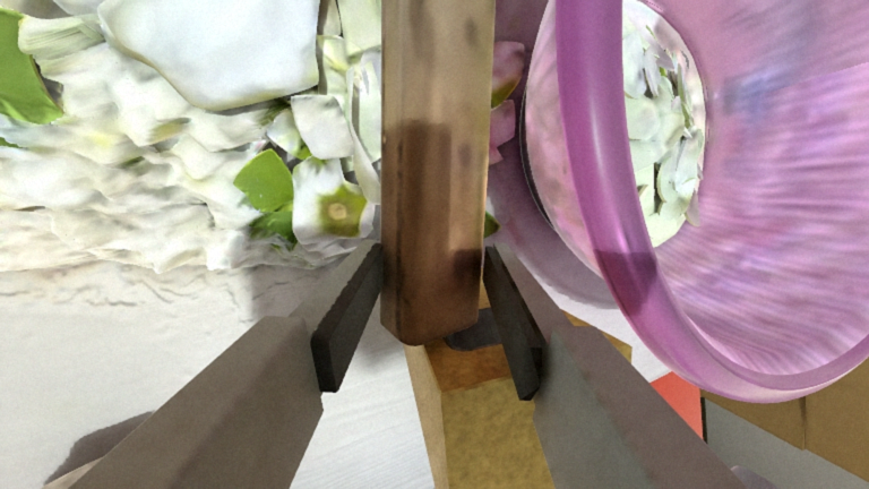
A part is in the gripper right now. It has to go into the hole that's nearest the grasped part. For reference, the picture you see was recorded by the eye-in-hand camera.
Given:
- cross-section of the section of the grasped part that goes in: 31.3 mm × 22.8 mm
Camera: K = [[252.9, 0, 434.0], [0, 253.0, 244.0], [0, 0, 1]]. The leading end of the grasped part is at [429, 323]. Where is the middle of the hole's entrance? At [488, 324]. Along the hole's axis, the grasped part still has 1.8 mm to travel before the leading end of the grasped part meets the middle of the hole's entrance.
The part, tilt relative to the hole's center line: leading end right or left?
left
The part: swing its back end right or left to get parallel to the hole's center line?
left
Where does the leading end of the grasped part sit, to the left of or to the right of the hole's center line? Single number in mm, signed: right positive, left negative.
-21
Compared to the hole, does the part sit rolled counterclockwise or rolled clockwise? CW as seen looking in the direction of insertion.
counterclockwise
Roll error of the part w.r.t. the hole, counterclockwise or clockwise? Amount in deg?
counterclockwise, 23.2 deg
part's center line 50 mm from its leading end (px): [433, 177]
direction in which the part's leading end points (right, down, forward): [-0.03, 0.99, 0.16]
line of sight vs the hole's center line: 63.1 deg
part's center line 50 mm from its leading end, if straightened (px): [415, 177]
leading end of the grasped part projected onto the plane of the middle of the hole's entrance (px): [429, 328]
